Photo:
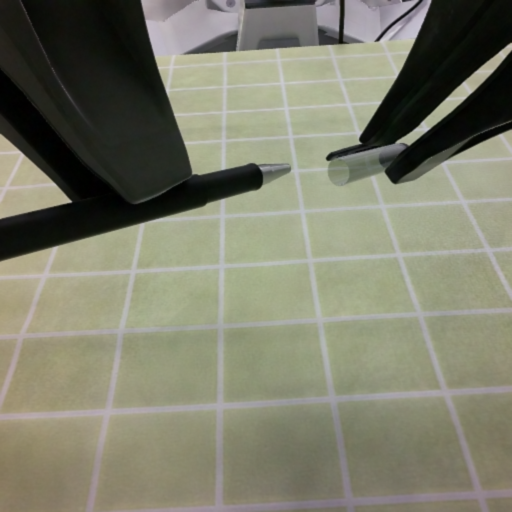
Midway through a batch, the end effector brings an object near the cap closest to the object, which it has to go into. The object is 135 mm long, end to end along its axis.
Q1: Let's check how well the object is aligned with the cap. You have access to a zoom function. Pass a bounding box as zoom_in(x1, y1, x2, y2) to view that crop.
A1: zoom_in(210, 70, 400, 260)
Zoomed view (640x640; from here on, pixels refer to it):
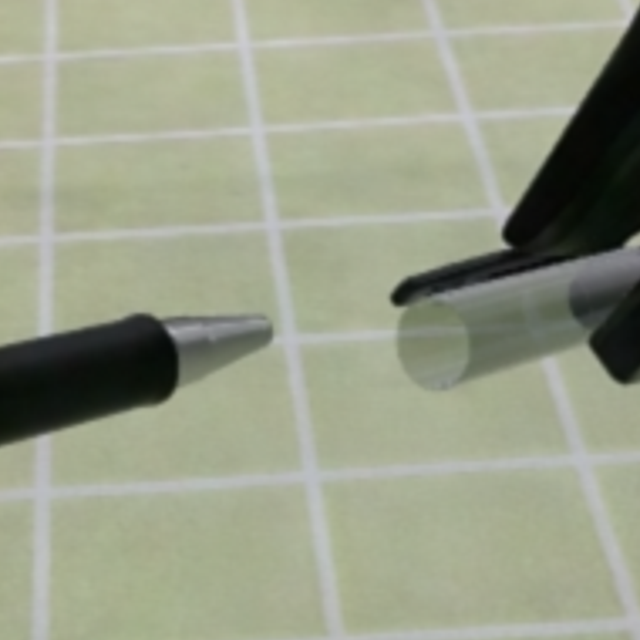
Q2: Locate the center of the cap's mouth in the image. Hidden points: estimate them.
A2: (432, 344)
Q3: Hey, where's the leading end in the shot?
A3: (263, 330)
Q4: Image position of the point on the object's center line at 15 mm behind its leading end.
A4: (151, 358)
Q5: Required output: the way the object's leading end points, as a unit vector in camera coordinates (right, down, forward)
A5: [0.73, -0.29, 0.62]
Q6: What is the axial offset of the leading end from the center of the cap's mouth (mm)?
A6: 19
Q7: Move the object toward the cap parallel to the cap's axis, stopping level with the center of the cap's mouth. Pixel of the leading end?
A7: (384, 301)
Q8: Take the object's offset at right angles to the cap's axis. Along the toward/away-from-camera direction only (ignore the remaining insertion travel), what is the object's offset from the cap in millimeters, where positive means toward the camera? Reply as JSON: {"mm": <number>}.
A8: {"mm": -5}
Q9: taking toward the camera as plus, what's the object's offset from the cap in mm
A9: -5 mm
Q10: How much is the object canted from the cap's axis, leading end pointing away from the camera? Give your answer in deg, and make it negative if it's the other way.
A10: -1
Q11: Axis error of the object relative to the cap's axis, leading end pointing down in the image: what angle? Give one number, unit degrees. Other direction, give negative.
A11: 0
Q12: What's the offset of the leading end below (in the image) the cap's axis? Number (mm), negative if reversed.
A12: -6
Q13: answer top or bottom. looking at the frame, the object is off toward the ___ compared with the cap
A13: top
